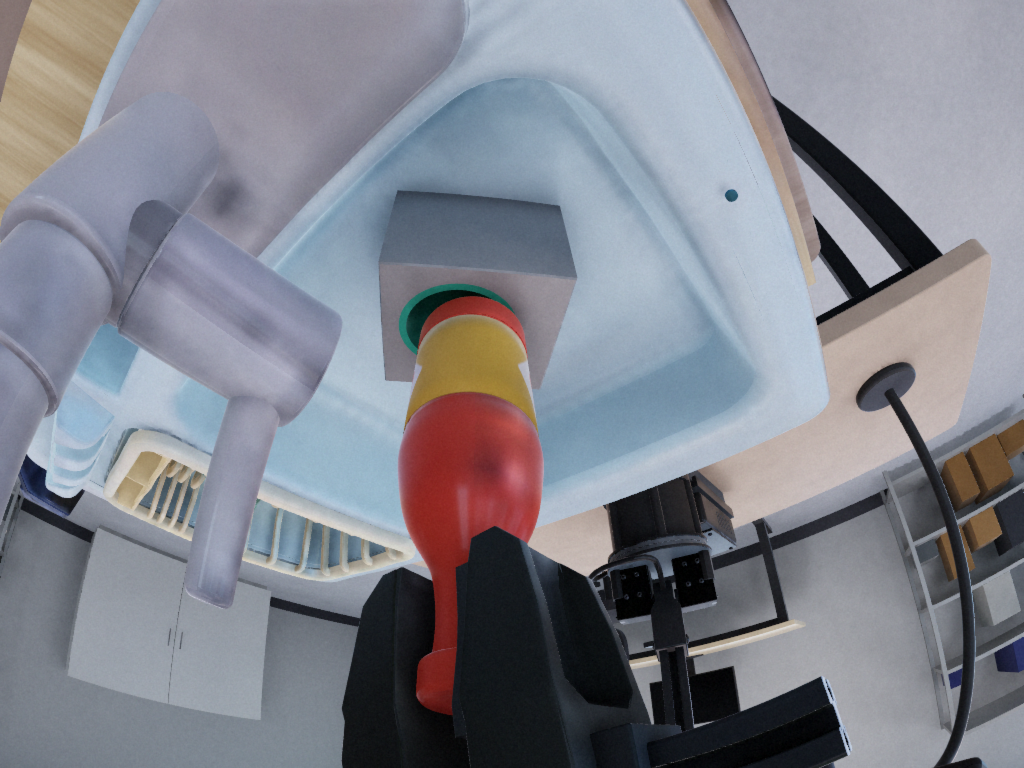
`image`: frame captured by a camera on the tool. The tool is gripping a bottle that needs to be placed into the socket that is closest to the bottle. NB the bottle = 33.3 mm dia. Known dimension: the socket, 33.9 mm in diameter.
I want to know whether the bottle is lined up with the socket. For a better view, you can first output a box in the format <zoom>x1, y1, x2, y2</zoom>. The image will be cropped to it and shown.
<zoom>260, 290, 650, 680</zoom>
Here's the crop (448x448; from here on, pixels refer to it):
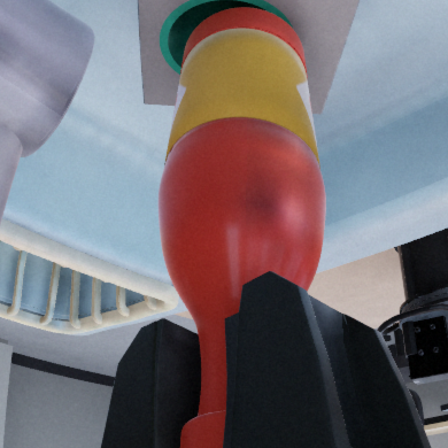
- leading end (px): (244, 58)
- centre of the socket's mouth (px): (227, 45)
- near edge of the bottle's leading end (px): (246, 4)
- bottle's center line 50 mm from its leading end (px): (242, 187)
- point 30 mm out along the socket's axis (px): (224, 131)
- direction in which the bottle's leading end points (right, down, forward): [-0.06, -0.60, 0.80]
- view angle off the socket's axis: 46°
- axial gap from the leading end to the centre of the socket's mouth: 5.5 mm
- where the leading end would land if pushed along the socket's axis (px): (244, 44)
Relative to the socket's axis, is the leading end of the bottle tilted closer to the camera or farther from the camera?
farther
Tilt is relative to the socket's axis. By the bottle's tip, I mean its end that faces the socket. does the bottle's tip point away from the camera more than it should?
yes
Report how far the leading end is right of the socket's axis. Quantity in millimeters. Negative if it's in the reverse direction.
4.7
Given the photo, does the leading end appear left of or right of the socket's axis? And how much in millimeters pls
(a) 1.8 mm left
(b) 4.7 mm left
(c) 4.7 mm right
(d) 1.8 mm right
c
